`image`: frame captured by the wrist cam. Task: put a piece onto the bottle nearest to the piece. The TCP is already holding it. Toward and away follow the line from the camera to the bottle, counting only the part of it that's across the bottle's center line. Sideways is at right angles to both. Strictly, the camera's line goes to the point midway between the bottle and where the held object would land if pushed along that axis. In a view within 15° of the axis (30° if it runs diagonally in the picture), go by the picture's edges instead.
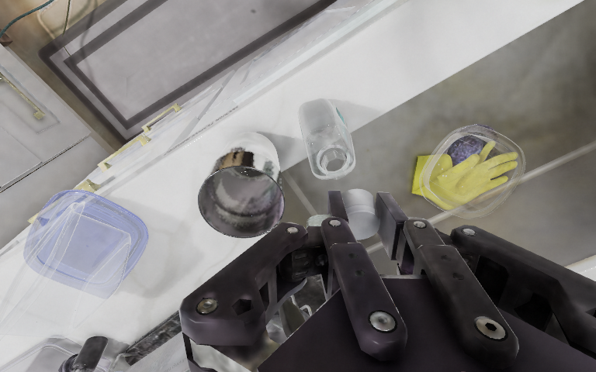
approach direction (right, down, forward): [-0.06, -0.50, 0.86]

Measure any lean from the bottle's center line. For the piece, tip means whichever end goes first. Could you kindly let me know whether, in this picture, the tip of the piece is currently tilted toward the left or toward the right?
The tip is tilted toward the right.

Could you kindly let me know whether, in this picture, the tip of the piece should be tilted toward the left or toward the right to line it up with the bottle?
The tip should be tilted toward the left.

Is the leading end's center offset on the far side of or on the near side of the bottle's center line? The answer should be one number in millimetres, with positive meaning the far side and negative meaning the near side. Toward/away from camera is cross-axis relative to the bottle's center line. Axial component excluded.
8.6

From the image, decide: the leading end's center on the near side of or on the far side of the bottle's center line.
far side
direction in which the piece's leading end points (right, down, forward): [0.02, -0.63, 0.77]
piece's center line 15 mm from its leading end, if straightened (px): (361, 218)
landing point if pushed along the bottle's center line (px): (343, 177)
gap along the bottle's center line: 32.7 mm
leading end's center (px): (354, 203)
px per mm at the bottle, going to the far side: 1.3
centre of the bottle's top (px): (336, 168)
